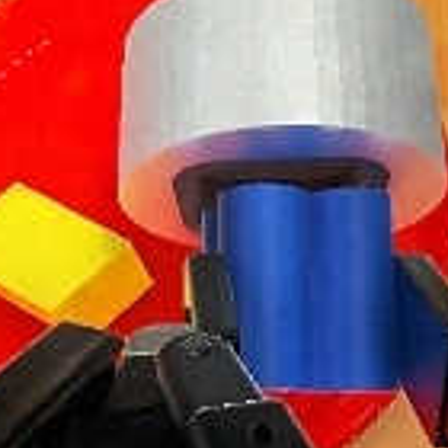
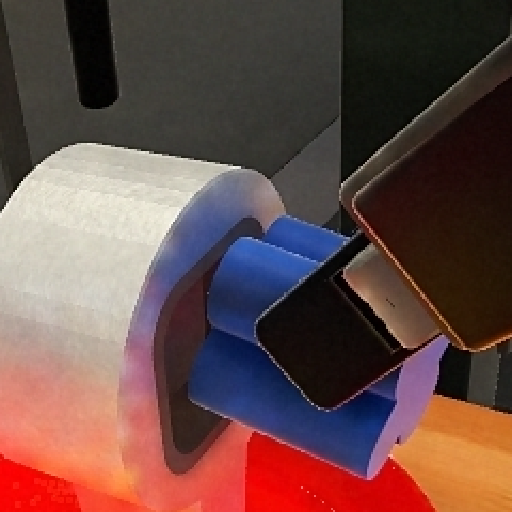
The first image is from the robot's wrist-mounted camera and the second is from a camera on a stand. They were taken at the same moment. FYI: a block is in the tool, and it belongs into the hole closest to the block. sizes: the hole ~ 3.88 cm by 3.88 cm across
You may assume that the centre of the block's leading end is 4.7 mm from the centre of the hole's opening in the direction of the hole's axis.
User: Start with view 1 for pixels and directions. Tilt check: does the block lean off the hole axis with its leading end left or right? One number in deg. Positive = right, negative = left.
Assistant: 1

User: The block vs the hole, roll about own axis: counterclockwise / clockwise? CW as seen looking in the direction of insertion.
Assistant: Clockwise

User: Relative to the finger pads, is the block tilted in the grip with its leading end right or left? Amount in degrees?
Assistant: Right, 1°

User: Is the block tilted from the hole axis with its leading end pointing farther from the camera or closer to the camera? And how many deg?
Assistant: Closer, 9°

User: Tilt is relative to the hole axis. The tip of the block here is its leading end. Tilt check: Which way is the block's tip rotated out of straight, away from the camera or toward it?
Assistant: The tip is rotated 9° toward the camera.

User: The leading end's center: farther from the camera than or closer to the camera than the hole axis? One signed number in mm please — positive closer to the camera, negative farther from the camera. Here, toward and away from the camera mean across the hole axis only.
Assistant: 9.1

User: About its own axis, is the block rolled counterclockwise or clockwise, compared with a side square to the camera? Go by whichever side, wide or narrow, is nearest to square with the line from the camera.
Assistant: Clockwise

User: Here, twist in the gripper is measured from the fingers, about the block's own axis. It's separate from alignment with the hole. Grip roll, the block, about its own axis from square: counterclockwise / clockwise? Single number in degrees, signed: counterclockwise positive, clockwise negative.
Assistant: -8
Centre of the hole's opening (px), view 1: [279, 202]
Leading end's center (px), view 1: [292, 205]
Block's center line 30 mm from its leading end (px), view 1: [295, 346]
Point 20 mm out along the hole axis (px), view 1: [282, 286]
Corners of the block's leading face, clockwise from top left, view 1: [228, 181], [406, 189], [343, 225], [195, 219]
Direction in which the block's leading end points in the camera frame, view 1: [0.01, -0.98, 0.20]
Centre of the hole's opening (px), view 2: [215, 348]
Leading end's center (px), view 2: [239, 309]
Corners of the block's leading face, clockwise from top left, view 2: [217, 248], [298, 205], [257, 358], [180, 415]
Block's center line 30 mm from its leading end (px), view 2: [375, 363]
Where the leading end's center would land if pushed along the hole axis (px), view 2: [219, 304]
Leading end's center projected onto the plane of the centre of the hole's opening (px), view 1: [291, 185]

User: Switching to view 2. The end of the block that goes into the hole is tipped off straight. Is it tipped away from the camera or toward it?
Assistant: toward

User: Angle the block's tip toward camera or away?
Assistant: away

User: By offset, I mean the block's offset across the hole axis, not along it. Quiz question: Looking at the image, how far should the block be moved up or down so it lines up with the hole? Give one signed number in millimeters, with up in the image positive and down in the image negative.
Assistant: -8.8 mm

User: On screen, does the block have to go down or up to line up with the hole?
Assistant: Down
